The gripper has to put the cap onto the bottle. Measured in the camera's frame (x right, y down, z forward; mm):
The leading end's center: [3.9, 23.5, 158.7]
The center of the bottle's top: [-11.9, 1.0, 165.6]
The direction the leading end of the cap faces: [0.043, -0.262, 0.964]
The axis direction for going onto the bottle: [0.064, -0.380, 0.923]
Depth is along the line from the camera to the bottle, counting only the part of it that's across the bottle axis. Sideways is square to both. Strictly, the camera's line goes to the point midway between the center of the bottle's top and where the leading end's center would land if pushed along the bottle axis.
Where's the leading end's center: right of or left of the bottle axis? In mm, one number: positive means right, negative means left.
19.8
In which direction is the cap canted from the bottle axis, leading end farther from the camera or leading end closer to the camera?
farther
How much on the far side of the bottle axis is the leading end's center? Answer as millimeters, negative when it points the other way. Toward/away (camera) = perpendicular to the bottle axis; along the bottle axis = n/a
14.9
